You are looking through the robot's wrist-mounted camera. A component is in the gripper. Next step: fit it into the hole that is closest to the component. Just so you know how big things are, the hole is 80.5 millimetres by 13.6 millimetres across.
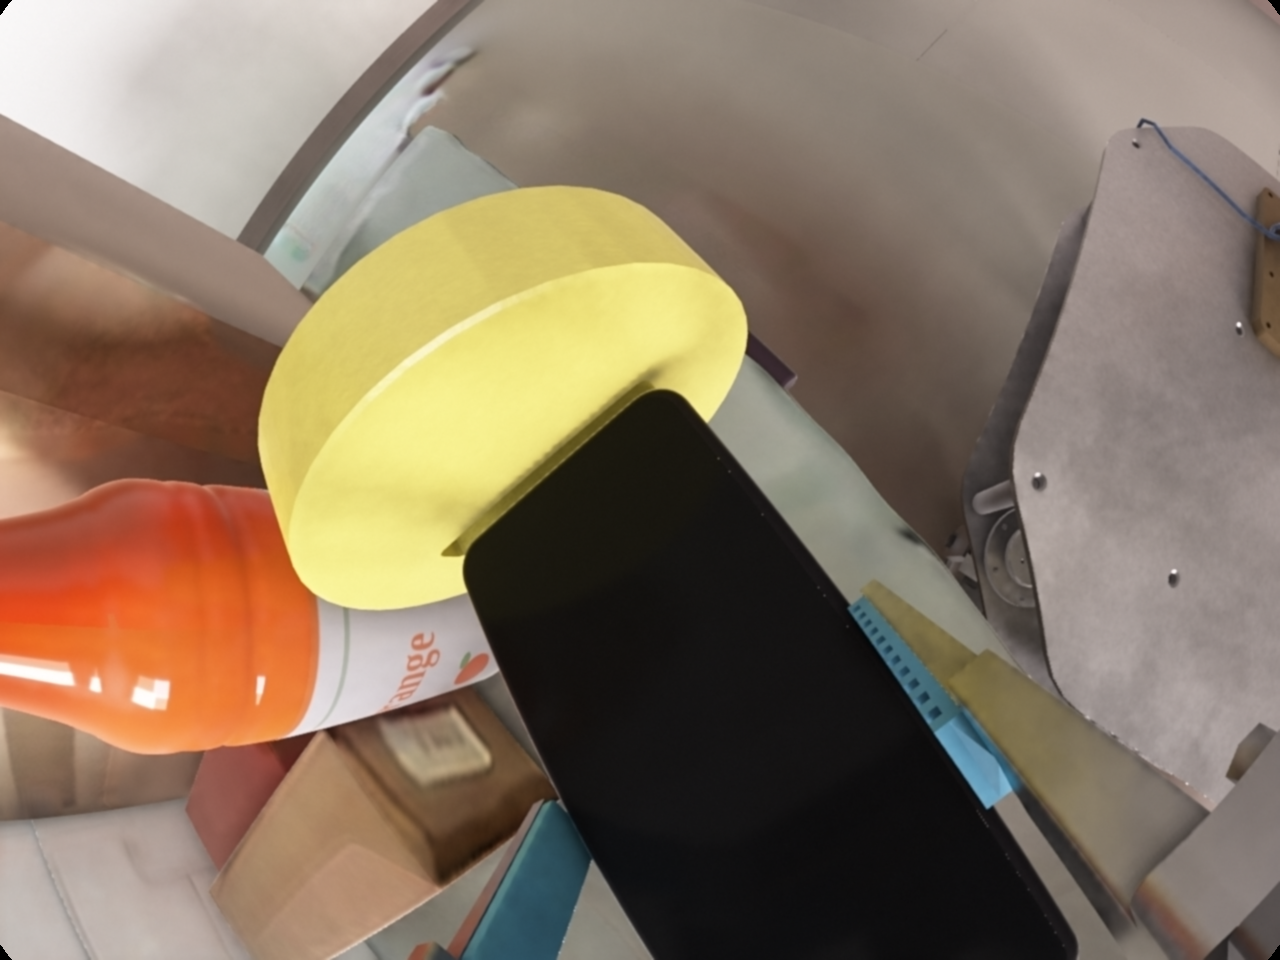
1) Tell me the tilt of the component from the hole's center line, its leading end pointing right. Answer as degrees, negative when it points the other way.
+3
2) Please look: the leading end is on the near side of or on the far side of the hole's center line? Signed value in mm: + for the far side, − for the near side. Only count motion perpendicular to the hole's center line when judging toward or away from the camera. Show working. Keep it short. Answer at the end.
Leading end at [558, 475], hole at [543, 476]
Gap along the axis ≈ 6.0 mm
Pushed straight in, it lands at [547, 457]
Its miss has a component of 13.3 px to the near side
Scale that way ≈ 1.48 px/mm
Offset = 13.3 / 1.48 = 9.0 mm
Final answer: -9.0
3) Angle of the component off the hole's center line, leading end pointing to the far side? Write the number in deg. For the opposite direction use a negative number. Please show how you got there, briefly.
If it were straight, the component would be seen about 67° from end-on
It's seen about 54° from end-on
Its back end leans 67 - 54 = 13° to the near side, so its leading end points to the far side
Final answer: +13
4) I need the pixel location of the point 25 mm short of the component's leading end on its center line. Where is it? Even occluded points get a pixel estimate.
[599, 548]
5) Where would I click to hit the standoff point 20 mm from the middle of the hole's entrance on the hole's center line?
[579, 533]
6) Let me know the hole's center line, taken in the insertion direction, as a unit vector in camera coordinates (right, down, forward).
[-0.55, -0.78, 0.30]
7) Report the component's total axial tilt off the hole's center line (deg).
14°
